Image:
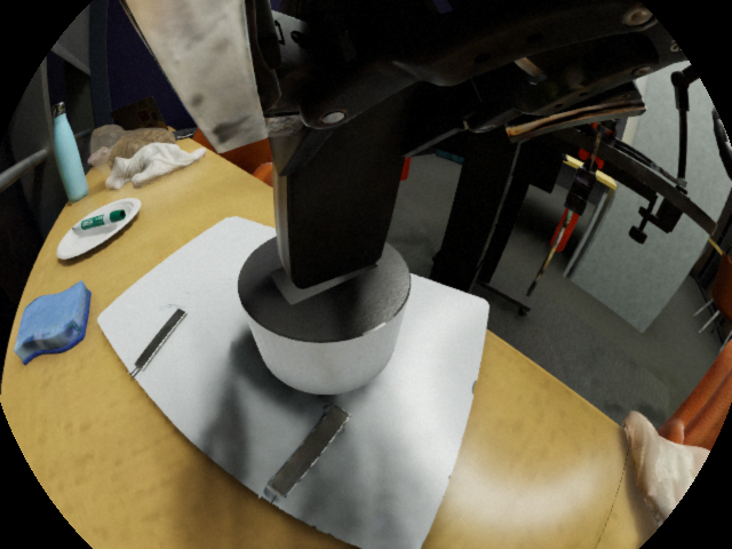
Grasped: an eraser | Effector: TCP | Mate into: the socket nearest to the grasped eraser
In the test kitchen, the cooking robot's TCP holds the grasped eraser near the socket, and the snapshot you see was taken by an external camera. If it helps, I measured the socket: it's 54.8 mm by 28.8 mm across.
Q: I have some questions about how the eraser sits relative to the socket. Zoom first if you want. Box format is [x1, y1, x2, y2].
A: [110, 0, 530, 420]
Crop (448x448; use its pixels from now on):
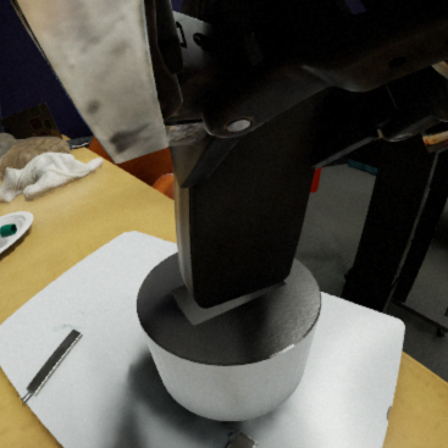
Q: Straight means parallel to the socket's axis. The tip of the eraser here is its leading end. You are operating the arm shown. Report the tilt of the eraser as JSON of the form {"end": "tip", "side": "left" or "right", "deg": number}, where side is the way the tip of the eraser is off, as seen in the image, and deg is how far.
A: {"end": "tip", "side": "left", "deg": 3}
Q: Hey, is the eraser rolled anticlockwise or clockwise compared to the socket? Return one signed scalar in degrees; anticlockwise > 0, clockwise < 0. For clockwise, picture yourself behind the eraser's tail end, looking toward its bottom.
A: -4
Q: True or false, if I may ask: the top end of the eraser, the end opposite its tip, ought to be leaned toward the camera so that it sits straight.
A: False
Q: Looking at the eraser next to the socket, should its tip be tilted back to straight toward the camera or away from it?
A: Its tip should be tilted back toward the camera.
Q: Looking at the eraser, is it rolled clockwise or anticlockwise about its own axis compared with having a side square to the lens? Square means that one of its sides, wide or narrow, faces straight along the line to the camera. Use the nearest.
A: anticlockwise
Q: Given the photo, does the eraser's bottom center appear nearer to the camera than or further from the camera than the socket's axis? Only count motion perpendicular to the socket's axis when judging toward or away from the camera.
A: further
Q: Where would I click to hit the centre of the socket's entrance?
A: (228, 287)
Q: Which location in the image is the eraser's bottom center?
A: (234, 279)
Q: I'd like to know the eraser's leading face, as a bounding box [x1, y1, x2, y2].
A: [183, 254, 285, 311]
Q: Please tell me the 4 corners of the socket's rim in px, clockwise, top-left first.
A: (168, 291), (255, 257), (287, 283), (193, 326)
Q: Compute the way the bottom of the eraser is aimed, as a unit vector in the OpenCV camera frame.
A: [-0.14, 0.71, 0.69]
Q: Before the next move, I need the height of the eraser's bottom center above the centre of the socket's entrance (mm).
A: 2.0 mm
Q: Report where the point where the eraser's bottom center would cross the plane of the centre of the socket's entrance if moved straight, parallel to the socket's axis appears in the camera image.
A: (234, 282)
